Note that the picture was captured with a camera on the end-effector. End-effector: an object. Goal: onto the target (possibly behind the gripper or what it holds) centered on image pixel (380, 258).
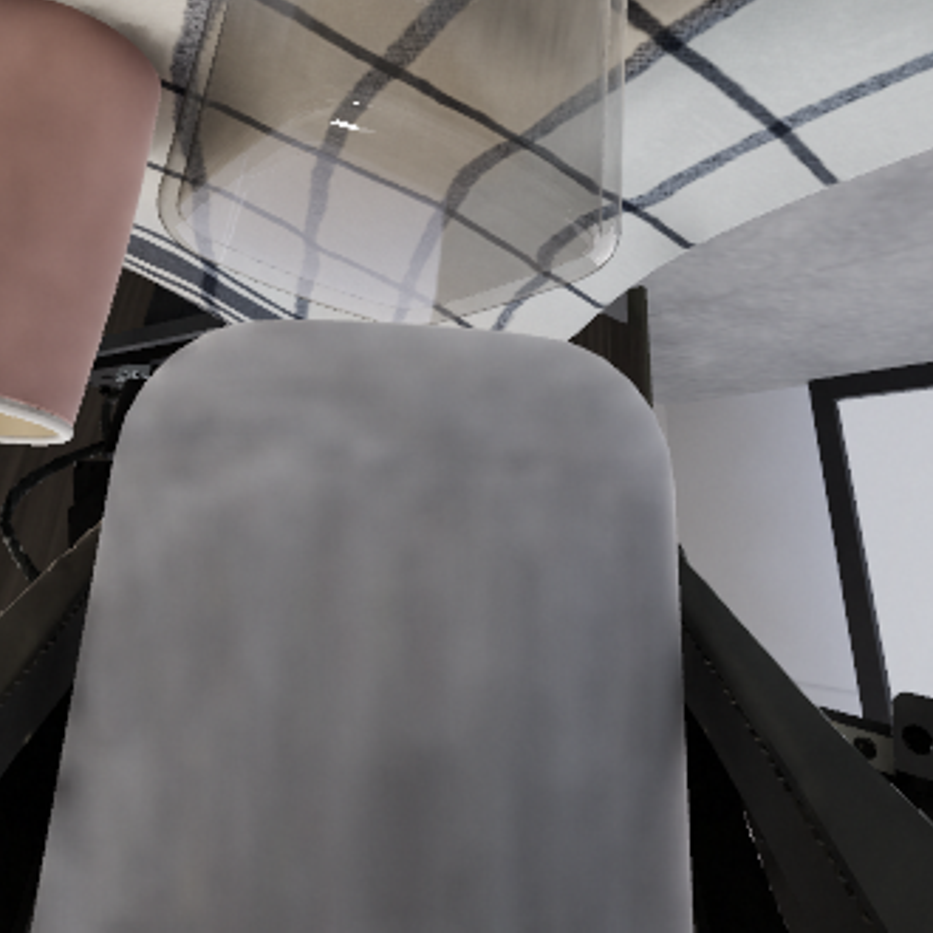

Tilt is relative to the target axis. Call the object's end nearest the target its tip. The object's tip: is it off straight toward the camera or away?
Toward, by 16°.

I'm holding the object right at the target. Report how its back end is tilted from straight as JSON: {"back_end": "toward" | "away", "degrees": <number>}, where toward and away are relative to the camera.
{"back_end": "away", "degrees": 16}

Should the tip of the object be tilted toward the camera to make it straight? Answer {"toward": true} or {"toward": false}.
{"toward": false}

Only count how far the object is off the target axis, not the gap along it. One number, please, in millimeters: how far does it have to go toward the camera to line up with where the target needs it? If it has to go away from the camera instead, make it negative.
-5 mm

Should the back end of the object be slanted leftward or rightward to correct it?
It should be slanted leftward.

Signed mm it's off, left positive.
-5 mm

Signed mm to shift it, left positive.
5 mm
